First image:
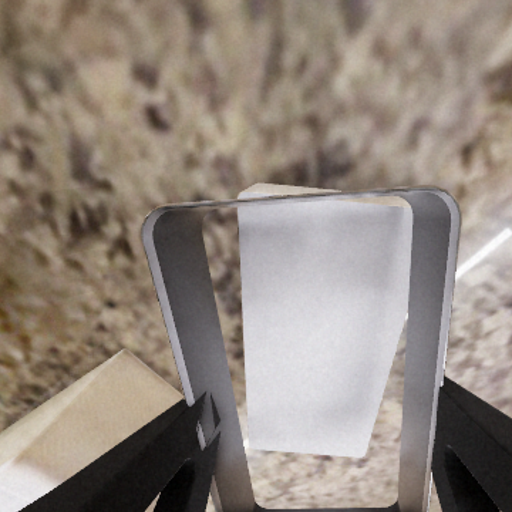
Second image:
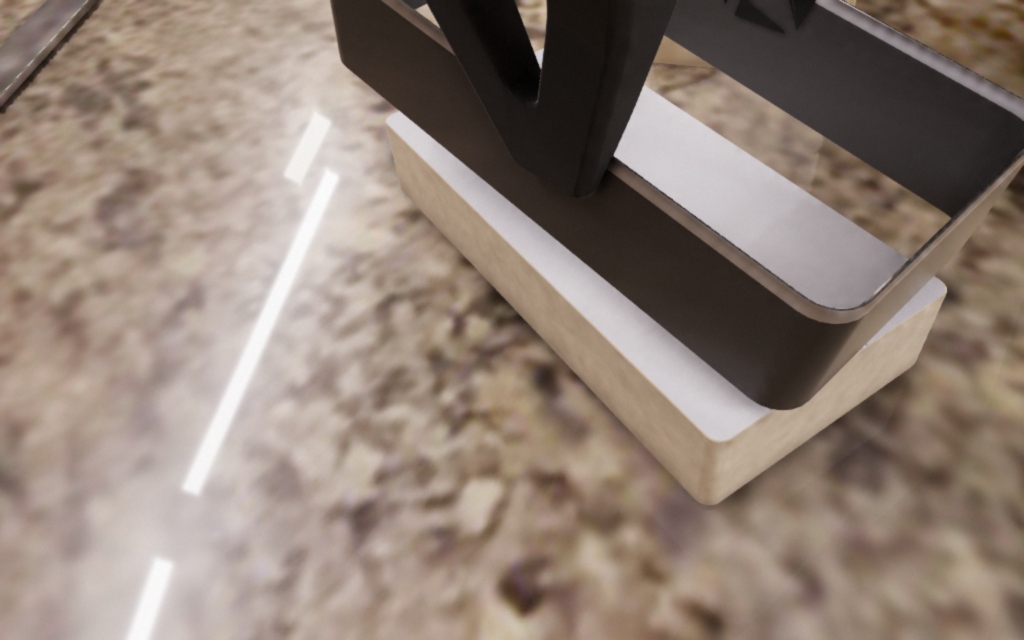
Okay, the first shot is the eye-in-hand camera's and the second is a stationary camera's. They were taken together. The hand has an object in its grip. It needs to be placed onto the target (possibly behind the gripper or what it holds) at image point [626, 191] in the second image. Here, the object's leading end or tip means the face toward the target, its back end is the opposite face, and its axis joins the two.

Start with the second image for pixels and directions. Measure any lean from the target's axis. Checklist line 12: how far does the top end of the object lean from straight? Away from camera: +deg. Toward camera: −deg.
-7°
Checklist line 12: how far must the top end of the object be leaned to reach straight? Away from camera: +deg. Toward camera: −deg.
7°
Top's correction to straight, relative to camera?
7° away from the camera.
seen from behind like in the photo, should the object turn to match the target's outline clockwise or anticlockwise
clockwise
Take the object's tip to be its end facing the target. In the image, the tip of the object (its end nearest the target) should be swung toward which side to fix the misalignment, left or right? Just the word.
right
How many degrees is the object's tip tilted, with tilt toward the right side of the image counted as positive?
-7°
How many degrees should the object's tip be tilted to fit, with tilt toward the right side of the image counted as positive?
7°
